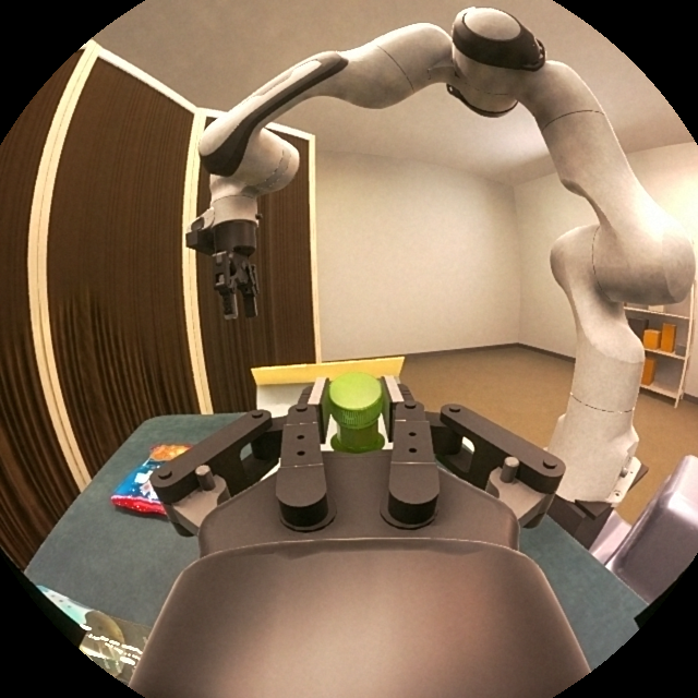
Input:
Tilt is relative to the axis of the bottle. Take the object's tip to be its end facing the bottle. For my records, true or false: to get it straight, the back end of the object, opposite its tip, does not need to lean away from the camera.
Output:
False

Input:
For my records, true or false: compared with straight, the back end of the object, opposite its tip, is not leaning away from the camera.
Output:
True
